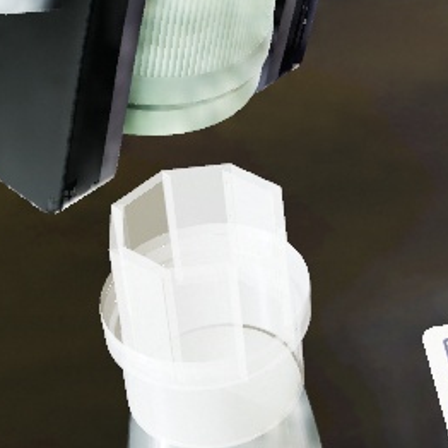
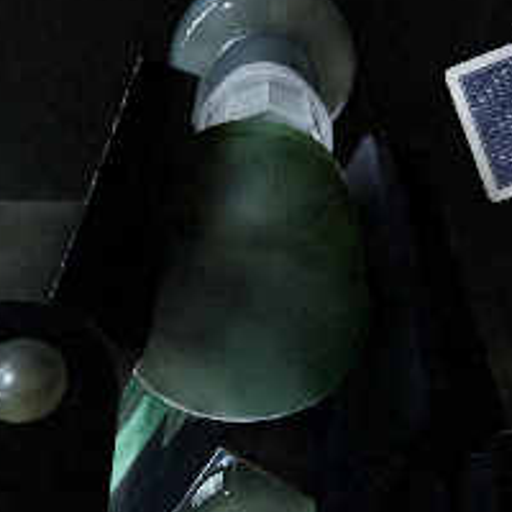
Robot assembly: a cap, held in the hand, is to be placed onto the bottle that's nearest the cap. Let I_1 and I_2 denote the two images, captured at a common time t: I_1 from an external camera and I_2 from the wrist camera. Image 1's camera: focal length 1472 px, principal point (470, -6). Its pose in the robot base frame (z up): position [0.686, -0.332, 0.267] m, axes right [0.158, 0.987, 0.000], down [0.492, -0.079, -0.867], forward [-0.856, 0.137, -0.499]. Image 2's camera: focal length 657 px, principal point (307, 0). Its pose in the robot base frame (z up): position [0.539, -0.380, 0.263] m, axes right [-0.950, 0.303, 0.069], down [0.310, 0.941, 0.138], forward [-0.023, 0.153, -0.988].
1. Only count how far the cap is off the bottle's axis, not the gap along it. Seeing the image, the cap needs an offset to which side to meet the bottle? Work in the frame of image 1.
The right
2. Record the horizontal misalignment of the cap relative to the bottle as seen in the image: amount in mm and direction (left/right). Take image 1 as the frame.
3.9 mm left
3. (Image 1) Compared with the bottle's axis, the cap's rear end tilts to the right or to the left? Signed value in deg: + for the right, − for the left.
12
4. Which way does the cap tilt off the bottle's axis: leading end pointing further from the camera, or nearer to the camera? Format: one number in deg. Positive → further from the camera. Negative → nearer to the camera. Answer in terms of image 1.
6
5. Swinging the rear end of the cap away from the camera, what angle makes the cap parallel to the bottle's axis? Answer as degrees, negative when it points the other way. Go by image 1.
6
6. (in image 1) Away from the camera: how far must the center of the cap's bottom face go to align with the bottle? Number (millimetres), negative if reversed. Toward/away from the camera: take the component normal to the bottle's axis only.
0.4
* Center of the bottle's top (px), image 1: (197, 217)
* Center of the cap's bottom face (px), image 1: (140, 60)
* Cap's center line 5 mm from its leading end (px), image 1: (145, 21)
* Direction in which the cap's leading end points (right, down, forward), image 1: [-0.22, 0.82, 0.53]
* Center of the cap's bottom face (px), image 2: (250, 204)
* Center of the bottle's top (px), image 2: (264, 163)
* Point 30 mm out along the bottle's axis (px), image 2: (266, 264)
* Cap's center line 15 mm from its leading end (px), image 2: (247, 296)
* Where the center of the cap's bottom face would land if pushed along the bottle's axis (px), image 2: (253, 142)
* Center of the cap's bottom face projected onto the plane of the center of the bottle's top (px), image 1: (162, 225)
